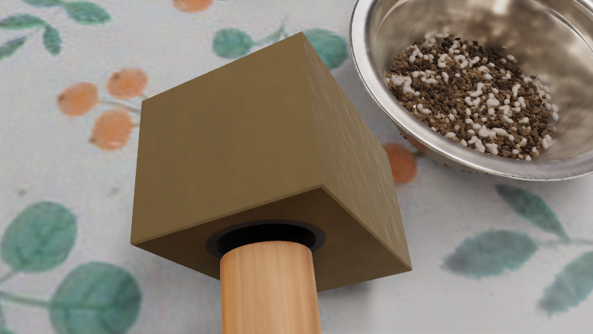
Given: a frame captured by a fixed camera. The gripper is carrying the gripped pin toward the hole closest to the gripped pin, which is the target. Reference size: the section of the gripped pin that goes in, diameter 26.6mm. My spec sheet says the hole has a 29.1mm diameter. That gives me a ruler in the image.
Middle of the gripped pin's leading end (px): (266,255)
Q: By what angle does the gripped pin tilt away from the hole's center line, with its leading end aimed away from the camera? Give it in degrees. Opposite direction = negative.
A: -2.1
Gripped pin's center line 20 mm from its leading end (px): (272,327)
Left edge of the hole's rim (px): (215,247)
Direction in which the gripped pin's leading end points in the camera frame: [-0.11, -0.88, 0.46]
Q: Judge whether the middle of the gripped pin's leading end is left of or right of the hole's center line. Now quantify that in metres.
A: 0.000 m
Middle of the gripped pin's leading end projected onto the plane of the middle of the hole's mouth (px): (265,244)
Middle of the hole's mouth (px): (266,244)
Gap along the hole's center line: 0.003 m
